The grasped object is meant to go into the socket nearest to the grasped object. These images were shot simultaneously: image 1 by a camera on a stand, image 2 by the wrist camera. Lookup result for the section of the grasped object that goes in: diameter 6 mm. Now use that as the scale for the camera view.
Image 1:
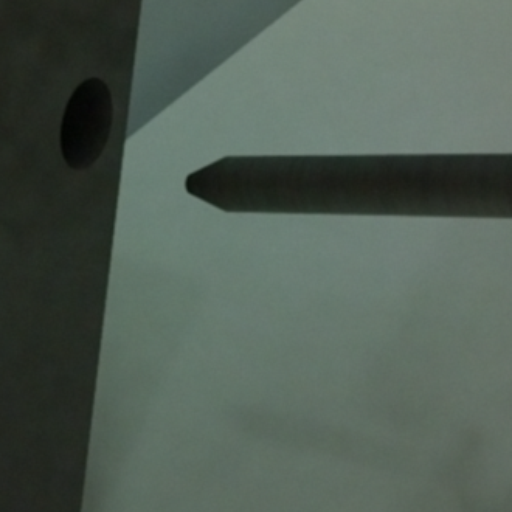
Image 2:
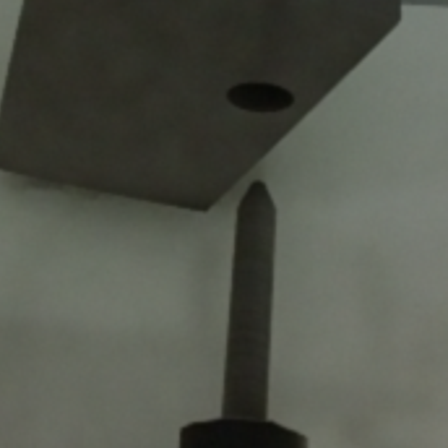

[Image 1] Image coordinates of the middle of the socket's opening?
(87, 124)

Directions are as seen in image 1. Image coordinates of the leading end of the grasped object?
(188, 183)

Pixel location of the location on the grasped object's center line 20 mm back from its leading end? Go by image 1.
(361, 184)

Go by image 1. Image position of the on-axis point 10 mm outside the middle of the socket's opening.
(166, 142)

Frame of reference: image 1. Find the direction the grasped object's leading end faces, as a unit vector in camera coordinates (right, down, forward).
[-0.84, -0.02, 0.54]

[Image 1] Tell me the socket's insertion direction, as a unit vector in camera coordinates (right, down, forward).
[-0.87, -0.23, 0.44]

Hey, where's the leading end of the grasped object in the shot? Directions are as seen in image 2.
(258, 183)

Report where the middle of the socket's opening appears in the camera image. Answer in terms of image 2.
(260, 97)

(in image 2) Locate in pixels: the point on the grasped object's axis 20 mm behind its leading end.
(251, 300)

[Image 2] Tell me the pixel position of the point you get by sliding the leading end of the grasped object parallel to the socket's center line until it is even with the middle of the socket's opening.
(263, 111)

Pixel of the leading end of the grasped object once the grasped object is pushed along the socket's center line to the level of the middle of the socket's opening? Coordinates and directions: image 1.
(93, 160)

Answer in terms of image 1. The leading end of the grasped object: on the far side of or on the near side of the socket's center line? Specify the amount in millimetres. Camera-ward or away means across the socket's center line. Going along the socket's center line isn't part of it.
3.1 mm to the far side

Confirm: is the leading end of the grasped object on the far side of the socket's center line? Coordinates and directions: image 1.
Yes

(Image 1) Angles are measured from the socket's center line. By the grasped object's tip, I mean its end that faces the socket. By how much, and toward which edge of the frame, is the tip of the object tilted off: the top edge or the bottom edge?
11.7° toward the bottom edge

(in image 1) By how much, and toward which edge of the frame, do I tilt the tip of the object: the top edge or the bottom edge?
11.7° toward the top edge

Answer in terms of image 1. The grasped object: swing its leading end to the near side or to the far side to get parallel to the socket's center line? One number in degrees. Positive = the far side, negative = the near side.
-6.9

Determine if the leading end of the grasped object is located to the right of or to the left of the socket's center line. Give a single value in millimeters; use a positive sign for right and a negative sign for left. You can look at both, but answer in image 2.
0.7

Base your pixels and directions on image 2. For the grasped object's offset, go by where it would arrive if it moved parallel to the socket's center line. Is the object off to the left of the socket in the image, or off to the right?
It's off to the right.
